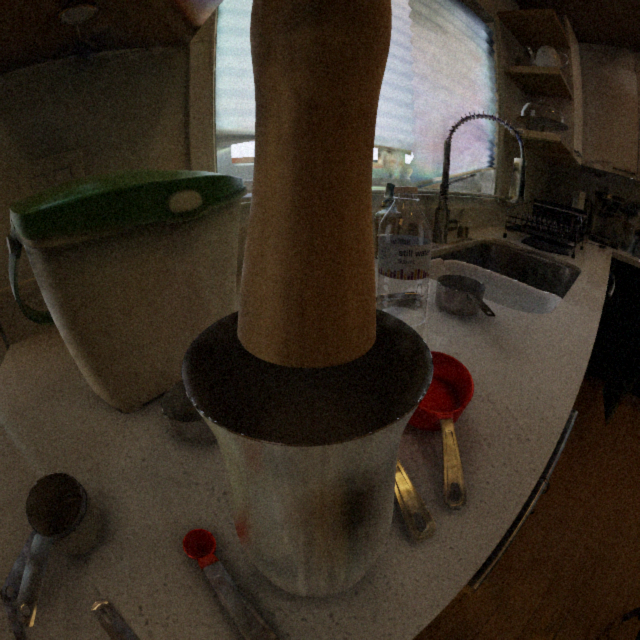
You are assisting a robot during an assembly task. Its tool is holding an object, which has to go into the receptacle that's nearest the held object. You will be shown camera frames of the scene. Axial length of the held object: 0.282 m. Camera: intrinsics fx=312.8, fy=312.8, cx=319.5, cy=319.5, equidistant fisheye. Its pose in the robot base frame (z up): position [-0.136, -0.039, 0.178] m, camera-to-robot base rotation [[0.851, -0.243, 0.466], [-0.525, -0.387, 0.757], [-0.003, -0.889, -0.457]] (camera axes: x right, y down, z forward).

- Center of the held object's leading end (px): (306,334)
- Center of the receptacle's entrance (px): (306,350)
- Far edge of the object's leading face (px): (305,308)
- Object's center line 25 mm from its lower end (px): (309,254)
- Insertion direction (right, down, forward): [0.00, 0.89, 0.46]
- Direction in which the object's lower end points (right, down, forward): [-0.04, 0.91, 0.41]
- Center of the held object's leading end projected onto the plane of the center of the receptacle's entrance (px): (307,349)
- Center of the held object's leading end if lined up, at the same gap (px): (306,334)

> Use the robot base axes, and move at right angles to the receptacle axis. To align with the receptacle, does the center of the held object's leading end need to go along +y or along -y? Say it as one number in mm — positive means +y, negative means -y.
-0.1

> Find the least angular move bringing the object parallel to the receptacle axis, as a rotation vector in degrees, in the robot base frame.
[1, -4, 0]

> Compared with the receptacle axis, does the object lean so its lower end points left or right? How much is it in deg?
3° left

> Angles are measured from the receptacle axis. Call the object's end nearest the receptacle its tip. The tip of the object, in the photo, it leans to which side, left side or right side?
left

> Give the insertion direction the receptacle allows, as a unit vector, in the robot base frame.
[0.00, 0.00, -1.00]
